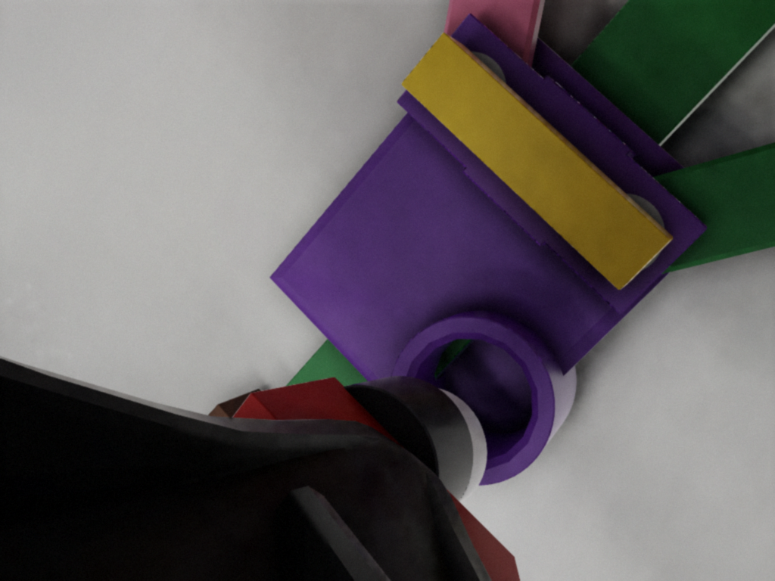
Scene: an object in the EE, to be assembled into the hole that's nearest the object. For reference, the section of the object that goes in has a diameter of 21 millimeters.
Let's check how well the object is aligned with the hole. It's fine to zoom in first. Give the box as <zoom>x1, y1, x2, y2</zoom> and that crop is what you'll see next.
<zoom>330, 270, 590, 530</zoom>
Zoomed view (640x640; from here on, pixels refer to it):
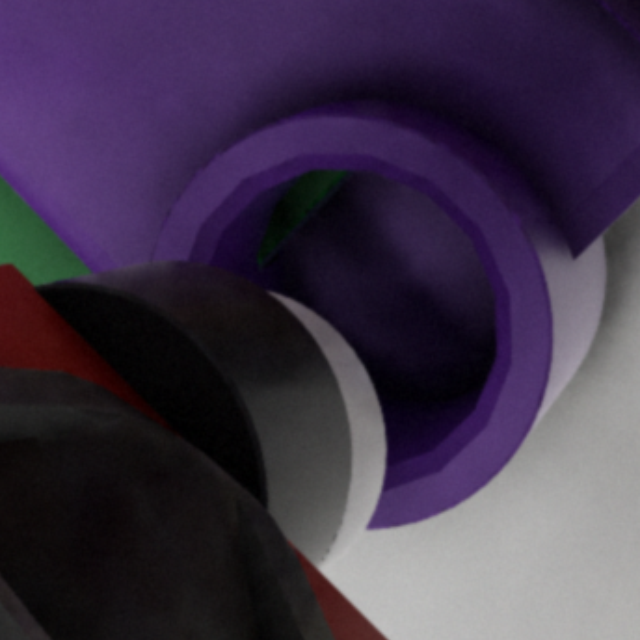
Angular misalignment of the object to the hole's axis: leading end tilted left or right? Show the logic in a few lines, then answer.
Leading end at (249, 434)
10 mm back along its center line: (195, 459)
If it were straight, that would be at (203, 472)
The difference has a component of 8.6 px left
At about 14.58 px/mm, that's 8.6 / 14.58 = 0.6 mm
Its back end leans asin(0.6 / 10) = 3° that way, so its leading end points right
So: right
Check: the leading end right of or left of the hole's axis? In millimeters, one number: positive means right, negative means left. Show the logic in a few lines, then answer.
Leading end at (249, 434), hole at (341, 323)
Gap along the axis ≈ 25.9 mm
Pushed straight in, it lands at (347, 355)
Its miss has a component of 6.2 px right
Scale that way ≈ 12.08 px/mm
Offset = 6.2 / 12.08 = 0.5 mm
So: +0.5
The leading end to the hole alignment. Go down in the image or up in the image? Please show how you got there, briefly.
Leading end at (249, 434), hole at (341, 323)
Gap along the axis ≈ 25.9 mm
Pushed straight in, it lands at (347, 355)
Its miss has a component of 31.4 px down in the image
Scale that way ≈ 12.23 px/mm
Offset = 31.4 / 12.23 = 2.6 mm
So: up
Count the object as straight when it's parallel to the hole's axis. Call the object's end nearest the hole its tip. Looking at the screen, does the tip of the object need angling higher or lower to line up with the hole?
Higher
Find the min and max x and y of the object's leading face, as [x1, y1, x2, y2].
[117, 288, 389, 582]
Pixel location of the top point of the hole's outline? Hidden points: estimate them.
(342, 158)
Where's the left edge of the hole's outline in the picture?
(183, 311)
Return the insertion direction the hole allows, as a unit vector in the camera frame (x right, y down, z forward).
[0.35, -0.08, 0.93]
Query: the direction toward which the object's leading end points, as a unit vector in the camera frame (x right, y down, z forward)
[0.40, 0.00, 0.92]
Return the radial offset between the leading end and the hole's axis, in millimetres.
2.6 mm
